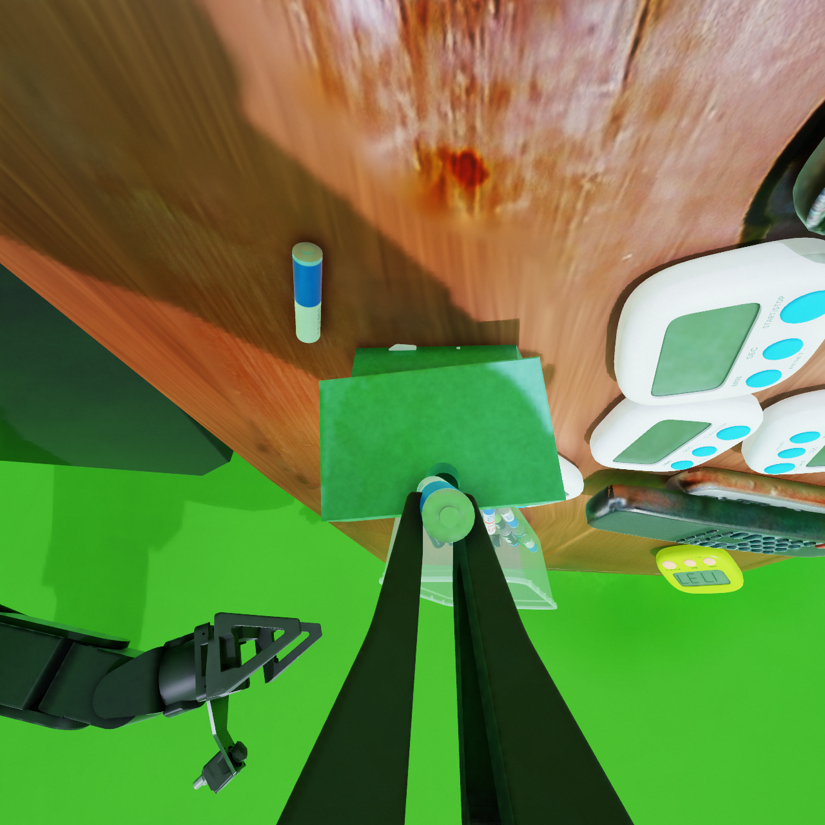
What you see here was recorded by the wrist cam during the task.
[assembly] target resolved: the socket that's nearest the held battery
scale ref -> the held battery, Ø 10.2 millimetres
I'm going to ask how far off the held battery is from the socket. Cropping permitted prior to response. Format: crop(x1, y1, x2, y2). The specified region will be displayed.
crop(380, 420, 510, 550)
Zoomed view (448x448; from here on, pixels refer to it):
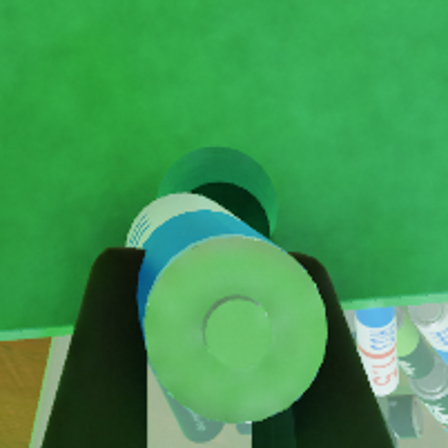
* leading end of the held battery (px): (183, 251)
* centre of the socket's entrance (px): (216, 206)
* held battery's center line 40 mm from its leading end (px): (228, 319)
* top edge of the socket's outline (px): (215, 146)
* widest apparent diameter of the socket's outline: 124 px
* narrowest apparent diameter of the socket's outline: 121 px
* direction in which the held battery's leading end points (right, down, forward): [-0.01, 0.10, 0.99]
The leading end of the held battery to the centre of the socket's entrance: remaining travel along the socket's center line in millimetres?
Can't tell exactly when looking along the axis: about 0 to 11 mm. A side view would help.
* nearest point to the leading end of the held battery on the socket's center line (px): (216, 204)
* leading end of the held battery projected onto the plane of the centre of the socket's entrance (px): (184, 252)
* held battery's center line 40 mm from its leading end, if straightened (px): (158, 204)
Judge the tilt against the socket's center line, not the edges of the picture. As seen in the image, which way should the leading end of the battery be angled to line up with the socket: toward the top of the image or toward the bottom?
bottom
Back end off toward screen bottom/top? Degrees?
Toward screen bottom, 10°
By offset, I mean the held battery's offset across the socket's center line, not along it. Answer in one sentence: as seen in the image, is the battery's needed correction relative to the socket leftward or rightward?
Its needed correction is rightward.
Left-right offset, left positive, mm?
3.0 mm
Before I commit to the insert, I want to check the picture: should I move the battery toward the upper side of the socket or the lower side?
Move it toward the upper side in the picture.
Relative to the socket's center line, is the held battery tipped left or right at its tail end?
right
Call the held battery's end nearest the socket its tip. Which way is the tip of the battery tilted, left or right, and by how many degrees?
Left, 6 degrees
